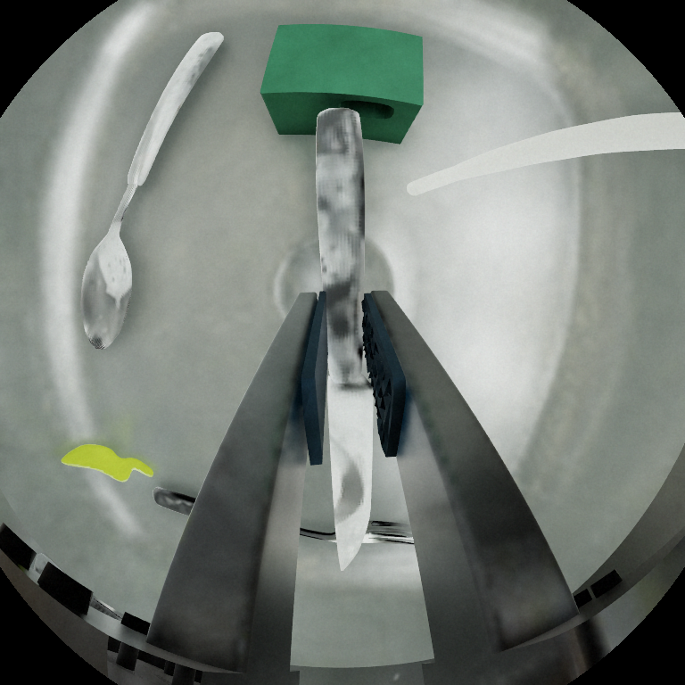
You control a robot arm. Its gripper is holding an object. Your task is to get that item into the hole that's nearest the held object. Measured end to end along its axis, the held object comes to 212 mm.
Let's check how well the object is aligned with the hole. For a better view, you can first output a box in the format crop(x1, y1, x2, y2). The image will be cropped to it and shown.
crop(210, 40, 420, 250)
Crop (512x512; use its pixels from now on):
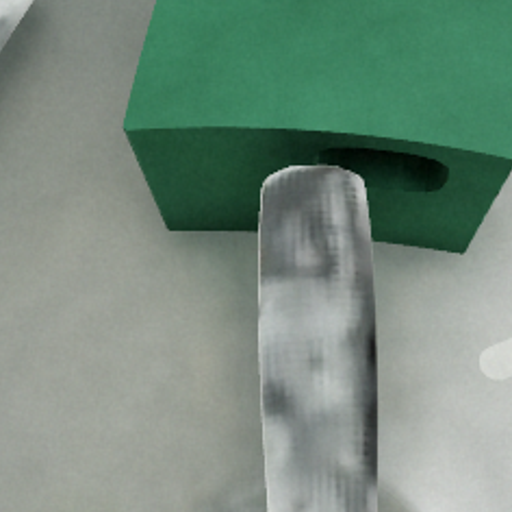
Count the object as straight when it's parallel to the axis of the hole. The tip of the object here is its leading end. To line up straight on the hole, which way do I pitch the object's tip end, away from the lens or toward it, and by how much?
Toward the lens, 4.2°
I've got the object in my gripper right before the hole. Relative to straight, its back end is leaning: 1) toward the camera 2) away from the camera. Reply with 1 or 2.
1
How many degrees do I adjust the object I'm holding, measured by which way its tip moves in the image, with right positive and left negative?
6.4°
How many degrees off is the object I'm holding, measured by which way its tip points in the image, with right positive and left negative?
-6.4°
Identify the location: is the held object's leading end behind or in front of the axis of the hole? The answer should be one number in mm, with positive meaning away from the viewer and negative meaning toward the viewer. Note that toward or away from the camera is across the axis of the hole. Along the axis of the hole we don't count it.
-2.2
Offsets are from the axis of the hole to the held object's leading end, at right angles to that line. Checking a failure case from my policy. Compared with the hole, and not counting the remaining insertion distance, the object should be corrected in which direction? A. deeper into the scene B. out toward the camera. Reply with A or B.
A
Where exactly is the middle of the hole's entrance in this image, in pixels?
(380, 170)
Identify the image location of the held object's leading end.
(313, 172)
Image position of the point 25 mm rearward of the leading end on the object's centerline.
(316, 307)
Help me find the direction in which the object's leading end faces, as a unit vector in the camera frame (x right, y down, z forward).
[-0.02, -0.98, -0.19]
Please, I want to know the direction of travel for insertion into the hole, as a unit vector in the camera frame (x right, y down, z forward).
[0.09, -0.96, -0.25]
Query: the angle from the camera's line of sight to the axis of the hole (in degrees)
57.2 degrees
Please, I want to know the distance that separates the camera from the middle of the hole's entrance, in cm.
12.0 cm
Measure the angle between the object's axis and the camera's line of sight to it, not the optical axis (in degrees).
53.6 degrees
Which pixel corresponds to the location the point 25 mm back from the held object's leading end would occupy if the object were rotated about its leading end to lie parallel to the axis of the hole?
(297, 311)
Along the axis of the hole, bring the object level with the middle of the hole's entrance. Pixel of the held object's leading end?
(315, 157)
